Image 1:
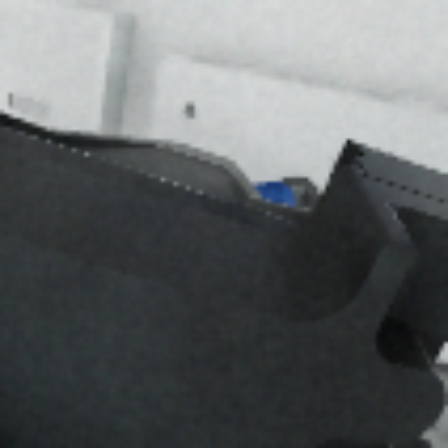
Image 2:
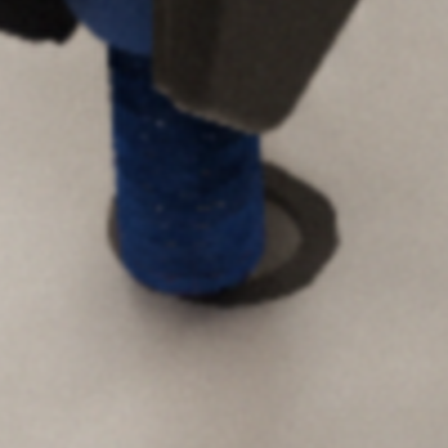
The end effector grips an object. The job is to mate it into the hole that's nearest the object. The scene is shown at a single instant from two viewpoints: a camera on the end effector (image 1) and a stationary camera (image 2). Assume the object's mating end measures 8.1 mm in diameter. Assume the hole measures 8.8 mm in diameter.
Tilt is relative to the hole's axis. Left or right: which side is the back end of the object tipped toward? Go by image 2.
Left

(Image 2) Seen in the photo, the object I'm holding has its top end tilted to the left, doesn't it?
Yes

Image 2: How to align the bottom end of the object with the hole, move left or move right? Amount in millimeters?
Right, 1.6 mm

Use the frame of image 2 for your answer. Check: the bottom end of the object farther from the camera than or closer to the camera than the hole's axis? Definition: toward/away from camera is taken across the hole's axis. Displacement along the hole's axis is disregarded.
Closer
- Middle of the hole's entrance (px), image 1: (296, 208)
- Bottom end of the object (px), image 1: (278, 201)
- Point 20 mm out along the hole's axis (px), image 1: (240, 223)
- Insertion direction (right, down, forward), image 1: [0.52, 0.00, 0.85]
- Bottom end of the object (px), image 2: (193, 253)
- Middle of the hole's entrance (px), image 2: (222, 230)
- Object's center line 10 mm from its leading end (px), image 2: (185, 122)
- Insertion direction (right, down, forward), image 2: [0.03, 0.74, 0.68]
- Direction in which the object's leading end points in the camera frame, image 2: [0.09, 0.69, 0.72]
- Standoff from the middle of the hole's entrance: 1.1 mm
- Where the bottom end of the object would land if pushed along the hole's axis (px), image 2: (192, 268)
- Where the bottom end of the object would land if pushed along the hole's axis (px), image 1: (281, 201)

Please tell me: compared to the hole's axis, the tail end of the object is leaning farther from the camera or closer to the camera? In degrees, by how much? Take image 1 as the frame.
Farther, 3°
